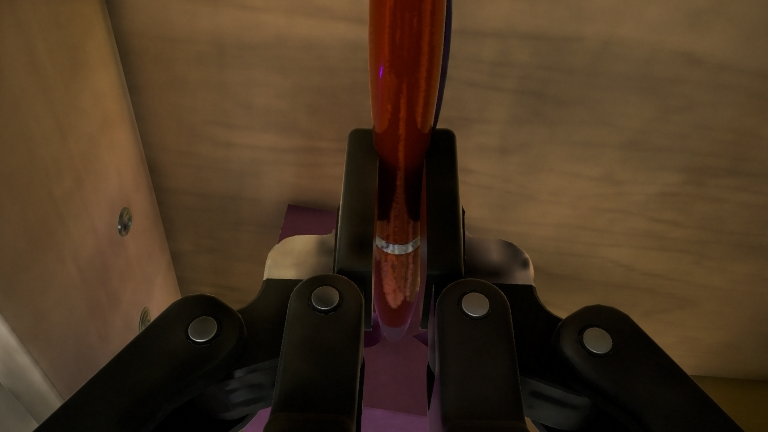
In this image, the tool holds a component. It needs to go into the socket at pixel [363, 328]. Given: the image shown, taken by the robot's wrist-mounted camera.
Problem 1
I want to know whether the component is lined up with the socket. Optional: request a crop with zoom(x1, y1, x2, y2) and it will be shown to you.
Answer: zoom(300, 260, 470, 430)
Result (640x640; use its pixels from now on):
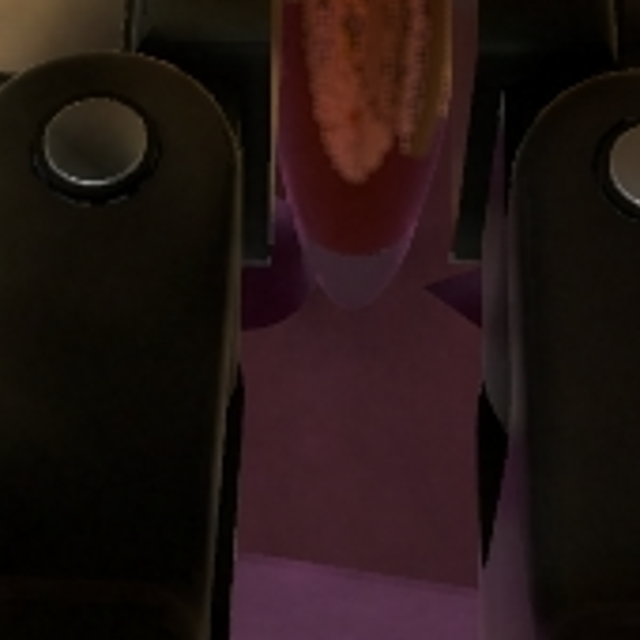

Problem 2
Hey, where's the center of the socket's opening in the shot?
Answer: [240, 257]

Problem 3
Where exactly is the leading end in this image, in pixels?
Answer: [351, 290]

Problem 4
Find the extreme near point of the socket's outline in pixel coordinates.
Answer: [221, 328]

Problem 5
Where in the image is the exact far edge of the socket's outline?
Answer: [258, 188]

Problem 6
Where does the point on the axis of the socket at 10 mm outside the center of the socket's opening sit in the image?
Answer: [252, 198]

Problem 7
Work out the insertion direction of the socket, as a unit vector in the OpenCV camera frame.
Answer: [-0.12, 0.62, 0.78]

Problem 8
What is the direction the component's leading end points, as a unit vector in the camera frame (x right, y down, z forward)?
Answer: [-0.01, 0.62, 0.78]

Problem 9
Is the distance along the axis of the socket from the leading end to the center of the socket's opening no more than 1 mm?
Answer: no

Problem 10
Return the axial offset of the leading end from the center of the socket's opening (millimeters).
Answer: 5 mm

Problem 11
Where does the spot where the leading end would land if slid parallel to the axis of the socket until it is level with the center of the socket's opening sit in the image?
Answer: [343, 317]

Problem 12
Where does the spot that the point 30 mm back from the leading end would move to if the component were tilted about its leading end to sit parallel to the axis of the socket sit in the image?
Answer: [408, 96]

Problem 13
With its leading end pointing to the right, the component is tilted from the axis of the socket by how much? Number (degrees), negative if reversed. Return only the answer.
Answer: 6

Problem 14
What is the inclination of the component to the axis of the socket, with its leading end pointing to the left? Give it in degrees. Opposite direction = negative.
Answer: -6

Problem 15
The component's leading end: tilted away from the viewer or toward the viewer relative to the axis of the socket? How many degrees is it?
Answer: away, 1°

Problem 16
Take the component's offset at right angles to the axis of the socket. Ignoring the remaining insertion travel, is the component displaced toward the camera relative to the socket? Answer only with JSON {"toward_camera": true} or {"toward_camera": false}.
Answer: {"toward_camera": true}
